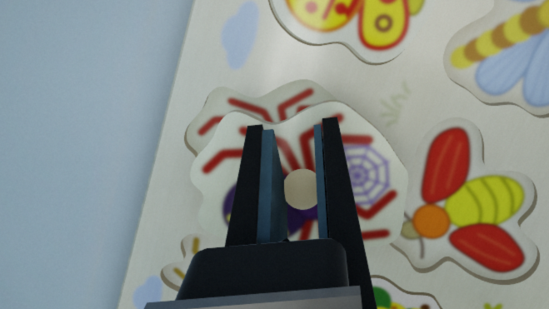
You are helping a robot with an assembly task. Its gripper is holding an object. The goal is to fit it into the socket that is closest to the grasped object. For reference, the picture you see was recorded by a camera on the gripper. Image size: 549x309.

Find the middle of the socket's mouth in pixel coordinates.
[275, 156]
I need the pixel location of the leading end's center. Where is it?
[298, 191]
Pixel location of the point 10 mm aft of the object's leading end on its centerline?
[297, 202]
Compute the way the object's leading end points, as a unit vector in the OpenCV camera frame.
[0.04, -0.26, 0.97]
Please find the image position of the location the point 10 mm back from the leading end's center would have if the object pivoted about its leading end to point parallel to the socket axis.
[296, 205]
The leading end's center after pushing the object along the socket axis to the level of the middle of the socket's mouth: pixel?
[305, 153]
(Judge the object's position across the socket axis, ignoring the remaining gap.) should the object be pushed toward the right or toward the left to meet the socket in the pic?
toward the left
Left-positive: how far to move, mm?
10.5 mm
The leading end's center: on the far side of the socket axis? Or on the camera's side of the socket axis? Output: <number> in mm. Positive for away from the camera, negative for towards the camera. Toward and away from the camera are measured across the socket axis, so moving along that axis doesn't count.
-3.8
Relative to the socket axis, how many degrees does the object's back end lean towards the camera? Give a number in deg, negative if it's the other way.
6
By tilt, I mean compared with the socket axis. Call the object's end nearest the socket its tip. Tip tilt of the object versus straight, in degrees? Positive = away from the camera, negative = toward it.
+6°
